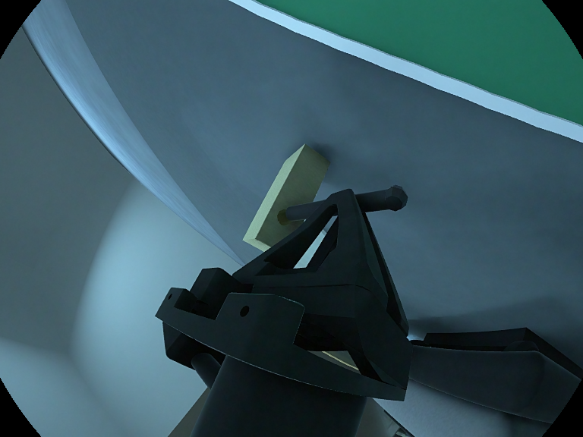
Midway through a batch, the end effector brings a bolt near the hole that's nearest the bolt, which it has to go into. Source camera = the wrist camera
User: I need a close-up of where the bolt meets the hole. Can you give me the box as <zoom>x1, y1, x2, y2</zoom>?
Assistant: <zoom>240, 170, 340, 270</zoom>
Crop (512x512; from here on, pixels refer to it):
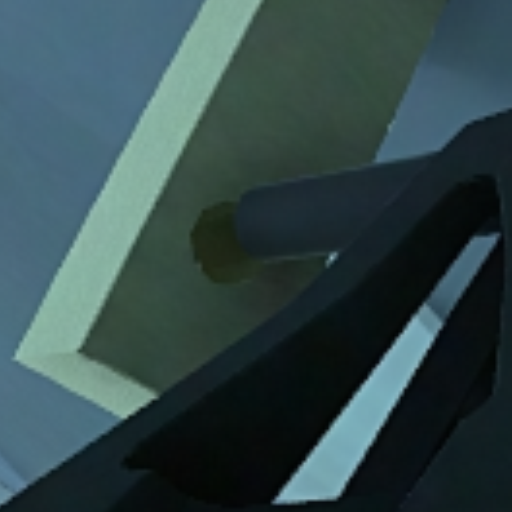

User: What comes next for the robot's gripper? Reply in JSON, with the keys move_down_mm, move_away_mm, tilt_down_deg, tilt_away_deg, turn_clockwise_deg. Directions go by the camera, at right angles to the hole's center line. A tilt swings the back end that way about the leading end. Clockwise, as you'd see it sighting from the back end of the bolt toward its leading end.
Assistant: {"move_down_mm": 1.4, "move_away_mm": -2.2, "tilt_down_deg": -6, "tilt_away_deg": -18, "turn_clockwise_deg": 0}
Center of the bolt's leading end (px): (262, 223)
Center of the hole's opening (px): (231, 243)
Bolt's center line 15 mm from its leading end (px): (337, 212)
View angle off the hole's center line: 23 degrees
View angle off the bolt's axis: 43 degrees
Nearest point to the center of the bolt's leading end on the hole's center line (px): (252, 237)
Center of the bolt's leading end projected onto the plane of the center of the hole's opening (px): (241, 230)
